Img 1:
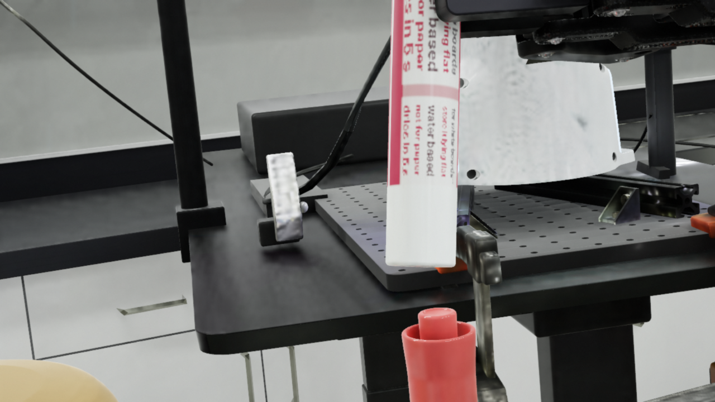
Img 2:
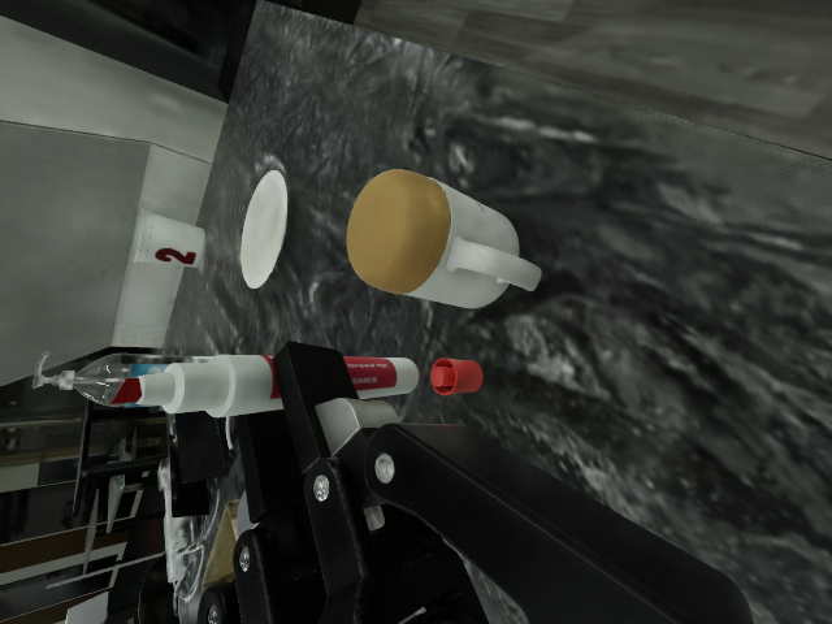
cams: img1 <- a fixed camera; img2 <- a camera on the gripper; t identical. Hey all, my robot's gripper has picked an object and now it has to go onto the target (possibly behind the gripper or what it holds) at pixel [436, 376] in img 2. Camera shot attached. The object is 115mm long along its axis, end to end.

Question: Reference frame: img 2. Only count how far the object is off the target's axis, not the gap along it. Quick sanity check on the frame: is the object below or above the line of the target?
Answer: Above
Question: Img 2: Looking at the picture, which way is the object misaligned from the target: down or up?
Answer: Up
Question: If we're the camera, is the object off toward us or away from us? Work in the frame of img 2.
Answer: away from us
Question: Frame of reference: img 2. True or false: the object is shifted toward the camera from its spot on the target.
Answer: False
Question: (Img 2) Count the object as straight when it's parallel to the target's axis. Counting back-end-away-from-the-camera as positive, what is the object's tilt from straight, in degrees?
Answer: -15 degrees
